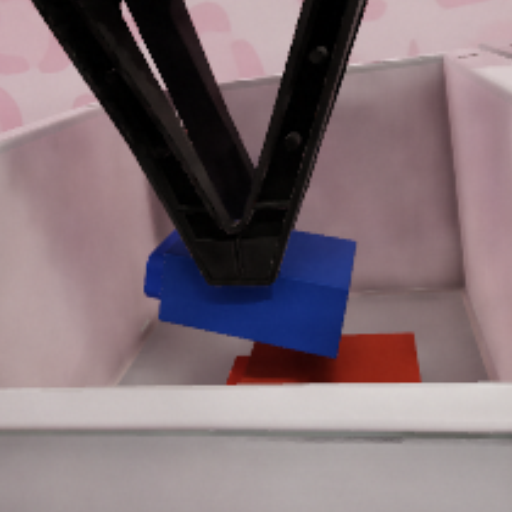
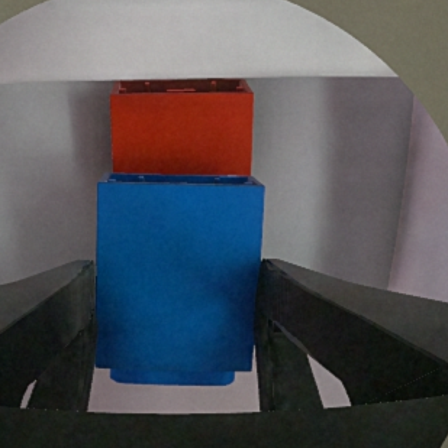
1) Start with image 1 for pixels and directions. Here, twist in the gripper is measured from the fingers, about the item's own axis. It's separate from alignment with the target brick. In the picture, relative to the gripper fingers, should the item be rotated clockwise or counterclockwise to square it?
It should be rotated counterclockwise.

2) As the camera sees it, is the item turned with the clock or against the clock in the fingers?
with

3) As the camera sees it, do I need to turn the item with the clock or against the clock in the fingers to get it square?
against

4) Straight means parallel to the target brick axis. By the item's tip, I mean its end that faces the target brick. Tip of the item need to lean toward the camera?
Yes

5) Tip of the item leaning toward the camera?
No

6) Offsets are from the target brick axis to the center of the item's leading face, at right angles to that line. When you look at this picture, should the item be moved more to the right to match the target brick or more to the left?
right

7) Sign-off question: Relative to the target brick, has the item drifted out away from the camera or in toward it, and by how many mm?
Out away from the camera, 4 mm

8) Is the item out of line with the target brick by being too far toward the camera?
No

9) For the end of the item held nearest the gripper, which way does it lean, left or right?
right

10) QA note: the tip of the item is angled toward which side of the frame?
Left

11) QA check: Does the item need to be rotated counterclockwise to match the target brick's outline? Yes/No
Yes
